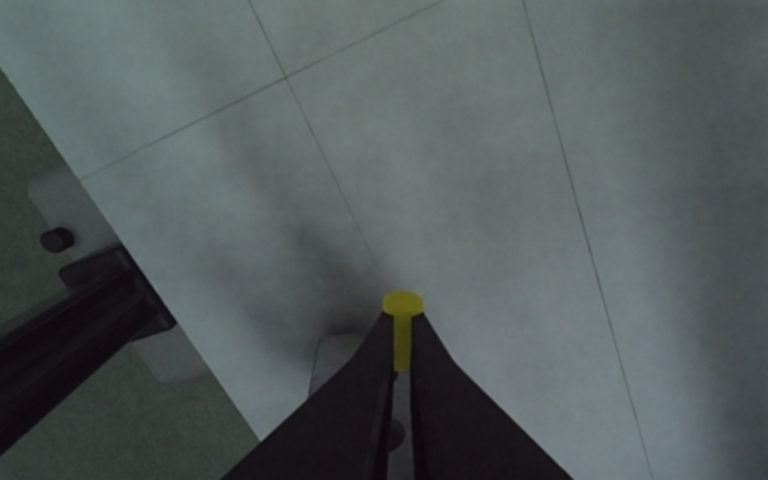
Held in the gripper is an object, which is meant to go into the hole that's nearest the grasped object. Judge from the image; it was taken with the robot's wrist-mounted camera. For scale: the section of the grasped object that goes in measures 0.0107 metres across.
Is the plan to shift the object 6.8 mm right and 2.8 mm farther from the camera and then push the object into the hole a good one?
No. That move goes the wrong way. Swing the object's back end 6.4° left and 2.8° farther from the camera, pivoting on its leading end. Shift the object 6.8 mm left and 2.8 mm farther from the camera. Then slide it straight in.

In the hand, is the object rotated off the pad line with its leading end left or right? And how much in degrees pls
2.5° left
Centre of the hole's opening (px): [383, 433]
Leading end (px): [398, 367]
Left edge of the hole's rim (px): [362, 436]
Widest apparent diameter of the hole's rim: 43 px
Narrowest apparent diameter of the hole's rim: 35 px
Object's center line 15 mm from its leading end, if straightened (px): [395, 325]
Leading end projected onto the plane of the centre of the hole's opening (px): [404, 438]
